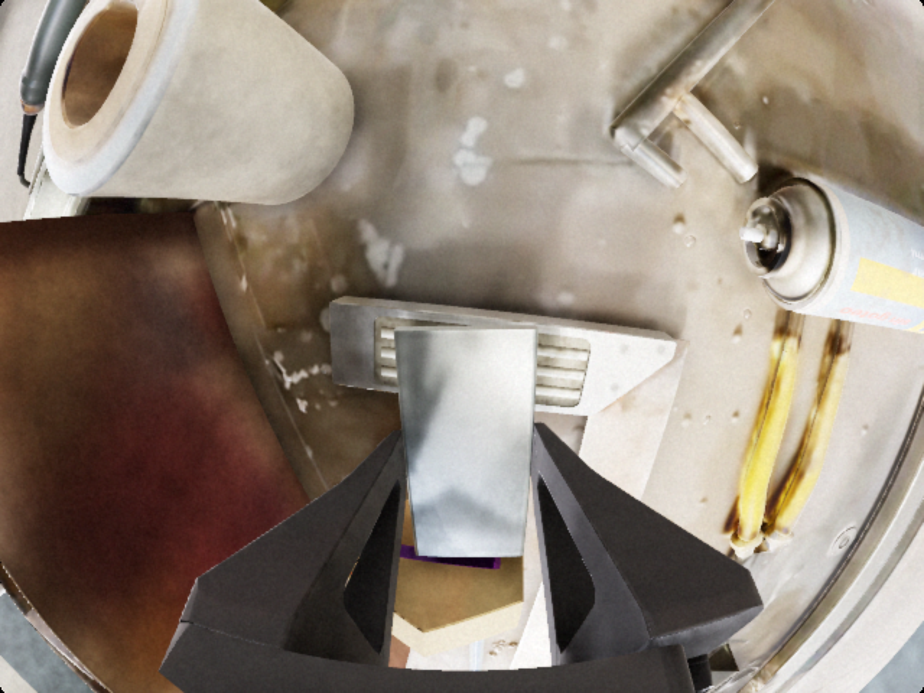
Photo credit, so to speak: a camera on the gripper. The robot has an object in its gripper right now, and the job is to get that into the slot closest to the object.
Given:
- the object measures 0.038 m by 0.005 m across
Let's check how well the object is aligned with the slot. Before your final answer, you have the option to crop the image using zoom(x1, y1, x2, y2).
zoom(310, 290, 700, 680)
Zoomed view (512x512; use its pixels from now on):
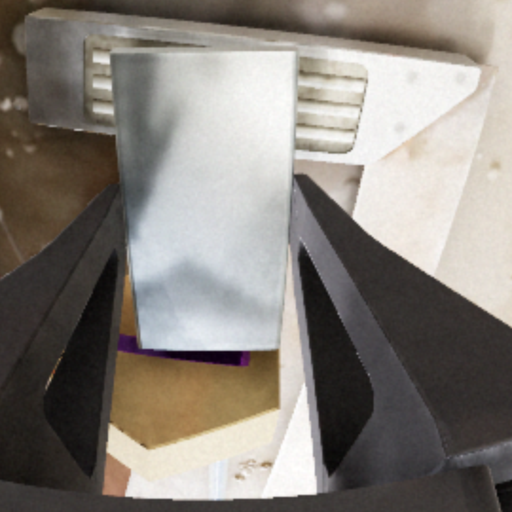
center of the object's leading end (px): (208, 343)
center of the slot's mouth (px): (172, 350)
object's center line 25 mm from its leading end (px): (207, 273)
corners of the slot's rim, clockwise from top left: (106, 332), (243, 349), (242, 365), (100, 347)
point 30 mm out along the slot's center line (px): (174, 267)
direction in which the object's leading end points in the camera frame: [0.02, 0.96, 0.27]
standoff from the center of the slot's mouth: 6.0 mm
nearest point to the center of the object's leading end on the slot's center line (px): (172, 335)
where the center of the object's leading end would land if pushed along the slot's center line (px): (207, 358)
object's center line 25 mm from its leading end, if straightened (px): (215, 272)

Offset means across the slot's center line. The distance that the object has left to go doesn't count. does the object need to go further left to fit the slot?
yes

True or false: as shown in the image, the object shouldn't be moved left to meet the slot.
False

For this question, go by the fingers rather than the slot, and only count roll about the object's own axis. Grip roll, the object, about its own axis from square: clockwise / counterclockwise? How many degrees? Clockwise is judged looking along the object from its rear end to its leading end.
1 degree clockwise

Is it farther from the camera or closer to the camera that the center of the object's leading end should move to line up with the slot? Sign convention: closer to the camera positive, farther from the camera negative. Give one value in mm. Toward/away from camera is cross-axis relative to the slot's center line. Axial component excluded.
-2.6

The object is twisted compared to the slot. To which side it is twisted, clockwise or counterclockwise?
Counterclockwise

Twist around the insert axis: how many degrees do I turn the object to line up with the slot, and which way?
5°, clockwise

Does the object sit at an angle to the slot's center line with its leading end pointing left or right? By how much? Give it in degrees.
4 degrees right
